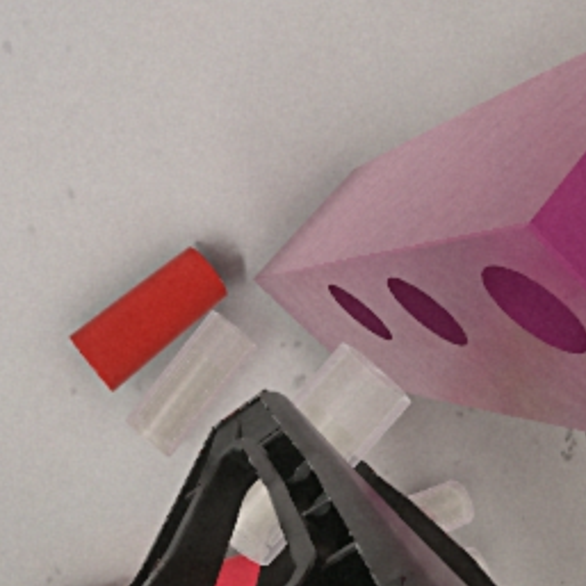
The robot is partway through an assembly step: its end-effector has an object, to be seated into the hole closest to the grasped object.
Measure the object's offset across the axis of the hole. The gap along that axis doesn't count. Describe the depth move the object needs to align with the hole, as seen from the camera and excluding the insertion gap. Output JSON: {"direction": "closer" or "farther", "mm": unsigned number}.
{"direction": "closer", "mm": 7}

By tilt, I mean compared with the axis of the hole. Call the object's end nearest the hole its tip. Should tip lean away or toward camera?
away

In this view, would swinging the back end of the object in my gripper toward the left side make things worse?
Yes

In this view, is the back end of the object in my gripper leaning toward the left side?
Yes

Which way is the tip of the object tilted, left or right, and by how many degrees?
Right, 2 degrees
